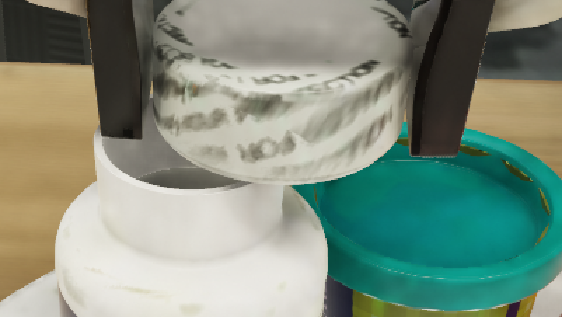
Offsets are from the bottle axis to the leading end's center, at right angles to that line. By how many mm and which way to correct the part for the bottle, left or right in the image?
13.3 mm left
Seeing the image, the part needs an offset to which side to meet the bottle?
The left
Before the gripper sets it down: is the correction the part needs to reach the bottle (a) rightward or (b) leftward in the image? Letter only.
b
